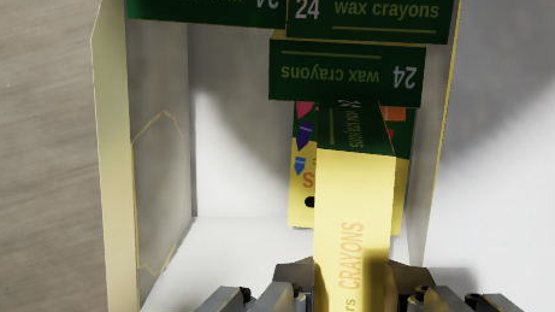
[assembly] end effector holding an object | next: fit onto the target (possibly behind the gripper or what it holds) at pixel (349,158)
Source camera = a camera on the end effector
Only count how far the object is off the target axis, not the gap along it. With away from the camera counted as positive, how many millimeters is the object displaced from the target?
-12.1 mm
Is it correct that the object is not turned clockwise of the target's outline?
Yes
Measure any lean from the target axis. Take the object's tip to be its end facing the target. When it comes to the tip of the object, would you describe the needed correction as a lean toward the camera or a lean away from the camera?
Toward
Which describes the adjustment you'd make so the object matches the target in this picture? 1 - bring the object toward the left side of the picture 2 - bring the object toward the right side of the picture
2
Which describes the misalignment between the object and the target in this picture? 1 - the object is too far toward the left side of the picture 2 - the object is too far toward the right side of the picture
1
